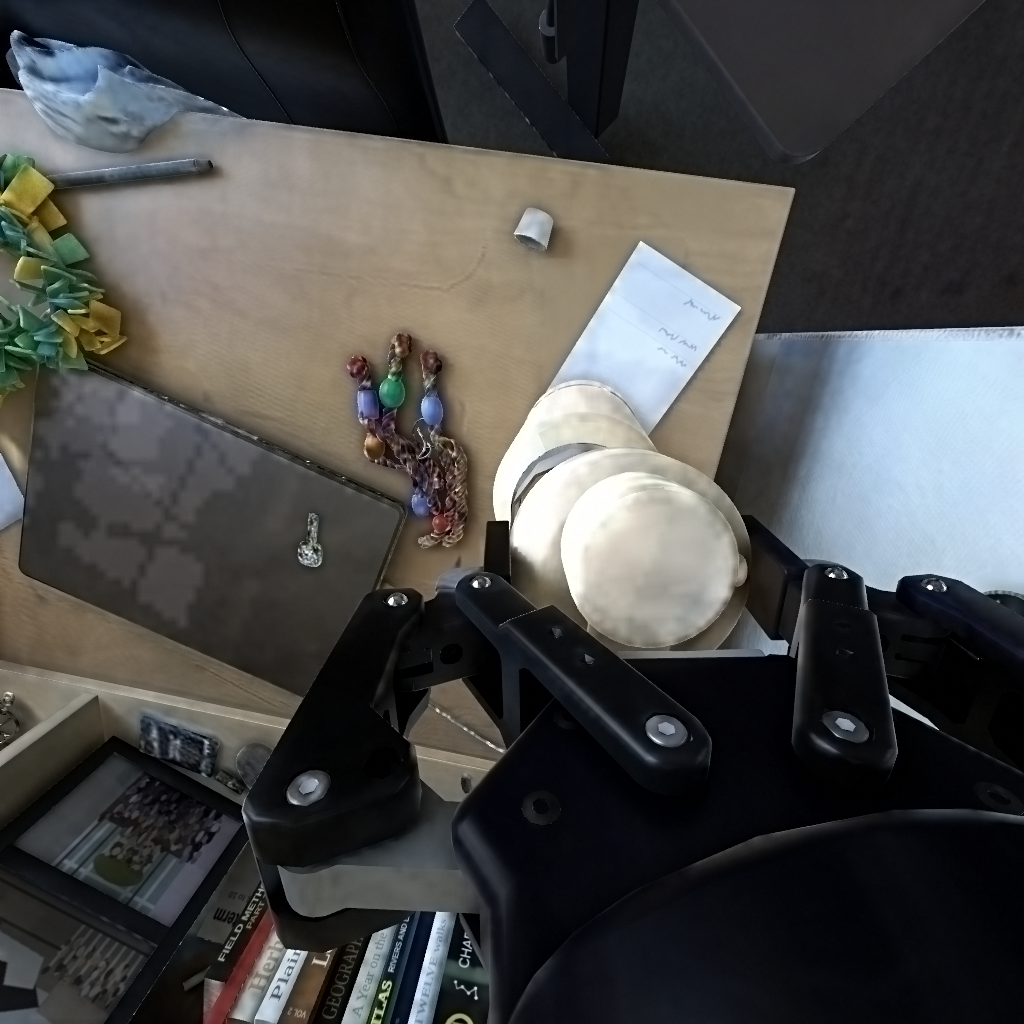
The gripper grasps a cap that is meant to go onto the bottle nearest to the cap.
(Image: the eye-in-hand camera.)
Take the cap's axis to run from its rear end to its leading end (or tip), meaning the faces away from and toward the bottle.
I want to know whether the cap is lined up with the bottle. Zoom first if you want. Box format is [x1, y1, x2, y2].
[410, 330, 820, 740]
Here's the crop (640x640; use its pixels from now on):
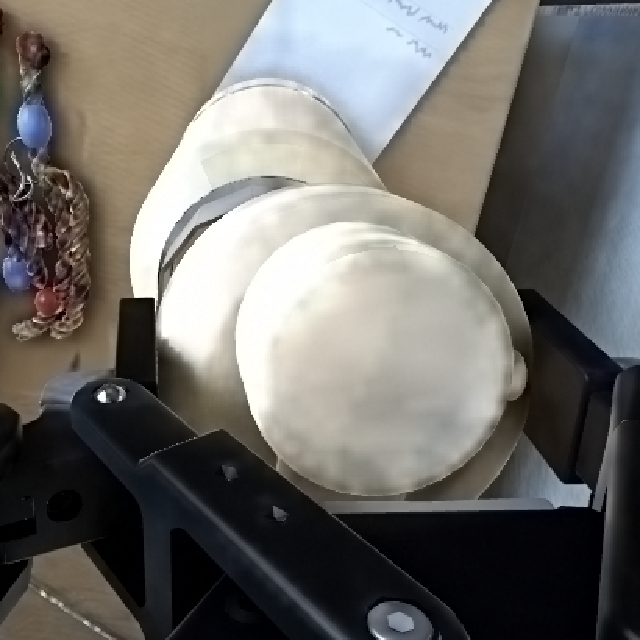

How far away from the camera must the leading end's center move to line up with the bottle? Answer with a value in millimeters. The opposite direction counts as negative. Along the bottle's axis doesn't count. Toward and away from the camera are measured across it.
10.9

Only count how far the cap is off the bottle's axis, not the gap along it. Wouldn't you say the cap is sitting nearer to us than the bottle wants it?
Yes

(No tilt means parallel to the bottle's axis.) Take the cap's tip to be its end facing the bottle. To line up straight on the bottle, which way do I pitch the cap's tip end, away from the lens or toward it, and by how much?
Toward the lens, 5°

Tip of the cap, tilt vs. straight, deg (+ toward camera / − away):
-5°

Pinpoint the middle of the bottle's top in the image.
[265, 313]

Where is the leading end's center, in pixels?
[320, 348]

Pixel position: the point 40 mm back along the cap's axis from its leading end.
[366, 420]

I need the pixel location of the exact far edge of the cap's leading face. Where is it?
[333, 500]

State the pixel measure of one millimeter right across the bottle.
3.6

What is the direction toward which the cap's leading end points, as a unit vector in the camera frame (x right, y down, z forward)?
[0.01, -0.22, 0.98]

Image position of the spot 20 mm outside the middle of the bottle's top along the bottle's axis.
[265, 340]

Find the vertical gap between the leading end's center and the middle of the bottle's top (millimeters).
53.3 mm

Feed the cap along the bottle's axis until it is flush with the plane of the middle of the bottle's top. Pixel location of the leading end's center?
[307, 272]

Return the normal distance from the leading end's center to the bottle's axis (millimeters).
16.4 mm
